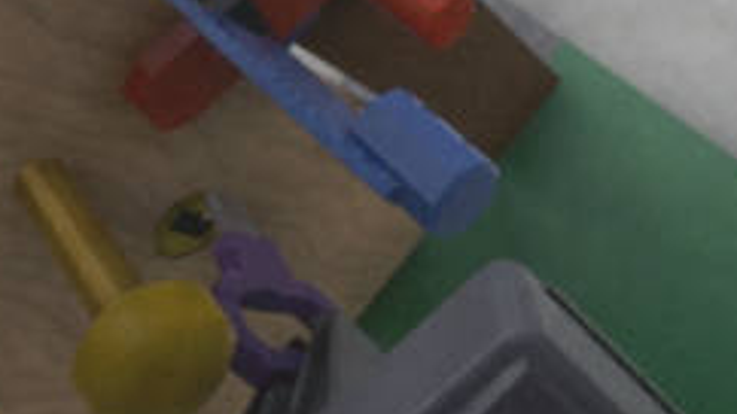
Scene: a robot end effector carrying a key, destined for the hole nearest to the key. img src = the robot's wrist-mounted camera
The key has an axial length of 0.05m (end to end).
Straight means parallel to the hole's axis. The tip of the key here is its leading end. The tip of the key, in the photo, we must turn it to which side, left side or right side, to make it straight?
left
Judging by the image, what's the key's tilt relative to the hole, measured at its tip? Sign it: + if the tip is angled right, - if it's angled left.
12°
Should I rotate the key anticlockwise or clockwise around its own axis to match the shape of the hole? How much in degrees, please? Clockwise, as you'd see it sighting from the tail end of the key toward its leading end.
Unclear from this view: probably between 25 degrees clockwise and 6 degrees anticlockwise. I'd look again from closer, or from another side.
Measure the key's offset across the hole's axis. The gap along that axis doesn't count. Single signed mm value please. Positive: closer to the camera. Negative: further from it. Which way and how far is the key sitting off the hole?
6.1
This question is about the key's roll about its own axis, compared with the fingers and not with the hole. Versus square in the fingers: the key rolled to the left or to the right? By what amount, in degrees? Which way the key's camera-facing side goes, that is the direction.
Hard to tell from this view: somewhere between 28 degrees left and 3 degrees right. I'd look again from closer, or from another side.
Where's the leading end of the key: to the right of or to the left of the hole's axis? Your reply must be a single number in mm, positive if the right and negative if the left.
9.0
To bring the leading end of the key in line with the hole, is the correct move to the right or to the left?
Left
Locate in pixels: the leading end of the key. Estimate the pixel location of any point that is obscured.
[220, 194]
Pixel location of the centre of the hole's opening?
[191, 224]
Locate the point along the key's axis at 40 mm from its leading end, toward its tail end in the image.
[286, 338]
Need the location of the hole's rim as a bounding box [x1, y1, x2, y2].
[169, 210, 212, 235]
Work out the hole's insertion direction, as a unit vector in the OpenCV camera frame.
[-0.64, -0.51, 0.57]
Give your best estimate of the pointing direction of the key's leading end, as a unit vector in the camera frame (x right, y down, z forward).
[-0.47, -0.60, 0.65]
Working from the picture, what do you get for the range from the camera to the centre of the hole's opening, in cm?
21.9 cm
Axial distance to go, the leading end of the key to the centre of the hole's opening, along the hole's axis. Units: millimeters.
3.0 mm
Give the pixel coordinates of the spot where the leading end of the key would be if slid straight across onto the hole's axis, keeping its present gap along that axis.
[198, 232]
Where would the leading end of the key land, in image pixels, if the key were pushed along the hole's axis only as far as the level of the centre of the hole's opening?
[213, 186]
